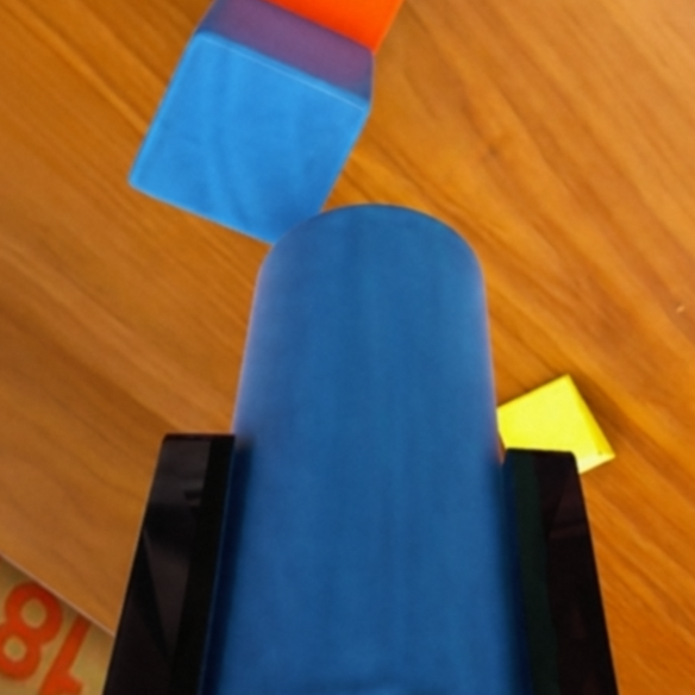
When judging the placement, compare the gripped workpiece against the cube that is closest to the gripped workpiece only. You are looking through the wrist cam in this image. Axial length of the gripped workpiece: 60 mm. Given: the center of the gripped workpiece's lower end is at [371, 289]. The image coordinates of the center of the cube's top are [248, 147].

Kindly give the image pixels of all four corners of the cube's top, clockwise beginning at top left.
[193, 25], [375, 106], [298, 258], [121, 188]

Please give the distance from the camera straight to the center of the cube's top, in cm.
16.1 cm

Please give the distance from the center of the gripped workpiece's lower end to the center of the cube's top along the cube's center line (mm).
30.8

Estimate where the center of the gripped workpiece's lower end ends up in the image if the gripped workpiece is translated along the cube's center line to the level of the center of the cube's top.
[374, 190]

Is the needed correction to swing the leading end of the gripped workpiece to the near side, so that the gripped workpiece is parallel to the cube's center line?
No

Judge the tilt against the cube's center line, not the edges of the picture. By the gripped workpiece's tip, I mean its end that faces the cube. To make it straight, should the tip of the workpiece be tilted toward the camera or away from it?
The tip should be tilted 13° away from the camera.

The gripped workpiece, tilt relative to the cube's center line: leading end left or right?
Left

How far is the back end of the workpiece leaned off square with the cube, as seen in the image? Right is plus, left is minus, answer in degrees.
2°

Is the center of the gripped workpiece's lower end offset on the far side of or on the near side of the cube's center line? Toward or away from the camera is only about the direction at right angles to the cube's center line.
Far side

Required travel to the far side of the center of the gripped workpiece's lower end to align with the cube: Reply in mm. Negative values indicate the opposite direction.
-3.7
